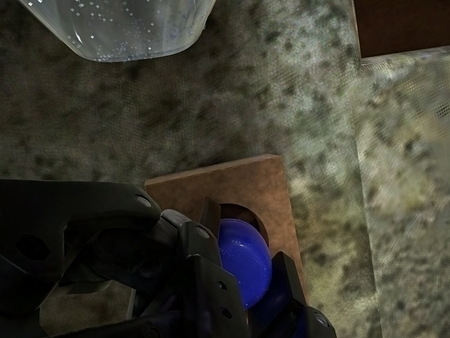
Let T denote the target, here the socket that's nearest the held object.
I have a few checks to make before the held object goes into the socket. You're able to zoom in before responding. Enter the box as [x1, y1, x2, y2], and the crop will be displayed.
[140, 158, 320, 338]
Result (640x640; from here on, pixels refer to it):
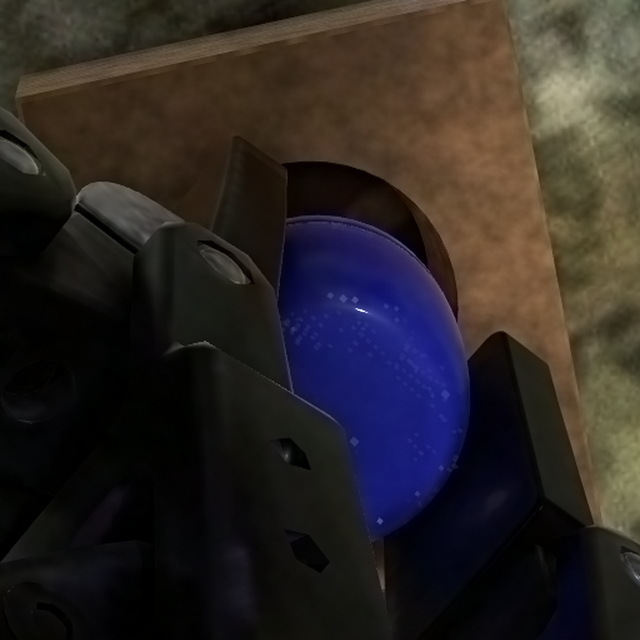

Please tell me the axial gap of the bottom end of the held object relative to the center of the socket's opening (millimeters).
7

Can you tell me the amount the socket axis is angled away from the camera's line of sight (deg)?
17

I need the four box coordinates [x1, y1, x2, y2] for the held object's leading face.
[188, 211, 447, 452]

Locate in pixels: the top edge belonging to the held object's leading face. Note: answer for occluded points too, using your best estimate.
[317, 209]

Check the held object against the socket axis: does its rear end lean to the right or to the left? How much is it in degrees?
9° left

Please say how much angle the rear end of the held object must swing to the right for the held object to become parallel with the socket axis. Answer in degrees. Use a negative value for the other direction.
9

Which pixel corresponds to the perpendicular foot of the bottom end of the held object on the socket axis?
[317, 334]

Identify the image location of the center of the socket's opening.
[306, 317]

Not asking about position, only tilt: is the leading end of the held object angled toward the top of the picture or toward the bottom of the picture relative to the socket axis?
Up

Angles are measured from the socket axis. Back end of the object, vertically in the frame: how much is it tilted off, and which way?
8°, down

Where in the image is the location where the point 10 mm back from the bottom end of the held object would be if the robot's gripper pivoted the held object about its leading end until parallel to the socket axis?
[333, 359]

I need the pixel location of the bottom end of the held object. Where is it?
[317, 334]

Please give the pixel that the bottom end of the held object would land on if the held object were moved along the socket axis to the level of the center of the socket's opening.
[306, 317]

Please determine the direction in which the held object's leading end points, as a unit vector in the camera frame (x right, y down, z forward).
[0.01, -0.21, 0.98]

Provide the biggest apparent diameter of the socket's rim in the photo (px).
316

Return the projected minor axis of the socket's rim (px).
300

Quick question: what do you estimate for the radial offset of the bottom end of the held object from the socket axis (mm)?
0
